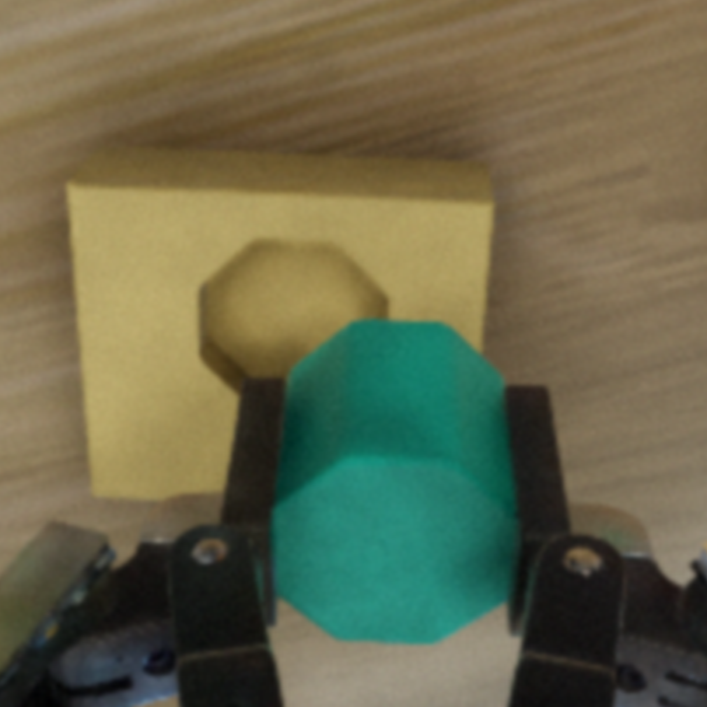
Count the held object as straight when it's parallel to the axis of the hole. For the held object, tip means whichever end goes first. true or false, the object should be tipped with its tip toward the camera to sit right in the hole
false

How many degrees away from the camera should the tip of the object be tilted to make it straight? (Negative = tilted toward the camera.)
6°

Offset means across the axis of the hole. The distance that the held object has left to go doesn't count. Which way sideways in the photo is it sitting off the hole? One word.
right

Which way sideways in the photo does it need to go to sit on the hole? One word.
left

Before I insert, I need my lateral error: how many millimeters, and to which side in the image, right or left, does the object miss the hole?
21.3 mm, right

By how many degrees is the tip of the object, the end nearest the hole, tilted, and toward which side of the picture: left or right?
2° to the left
